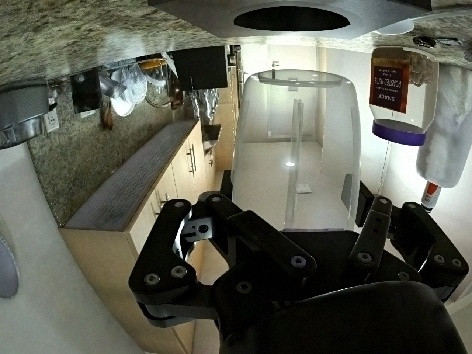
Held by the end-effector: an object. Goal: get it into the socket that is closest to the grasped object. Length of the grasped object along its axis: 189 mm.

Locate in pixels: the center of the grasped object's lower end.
(300, 76)

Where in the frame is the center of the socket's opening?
(291, 21)

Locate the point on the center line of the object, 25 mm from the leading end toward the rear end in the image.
(299, 116)

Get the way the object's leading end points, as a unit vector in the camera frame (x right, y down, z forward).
[0.00, -0.95, -0.30]

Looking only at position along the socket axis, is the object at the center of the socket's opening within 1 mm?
no

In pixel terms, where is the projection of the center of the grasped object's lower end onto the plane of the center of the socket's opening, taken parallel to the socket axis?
(298, 17)

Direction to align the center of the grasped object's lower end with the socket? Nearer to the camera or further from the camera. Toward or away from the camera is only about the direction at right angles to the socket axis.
further

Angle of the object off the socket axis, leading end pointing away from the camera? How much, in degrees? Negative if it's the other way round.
+8

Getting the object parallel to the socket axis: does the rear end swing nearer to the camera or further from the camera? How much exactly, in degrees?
further, 8°

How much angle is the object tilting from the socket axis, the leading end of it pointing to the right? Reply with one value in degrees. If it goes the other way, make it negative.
+1

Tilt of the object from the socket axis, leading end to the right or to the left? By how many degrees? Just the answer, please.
right, 1°
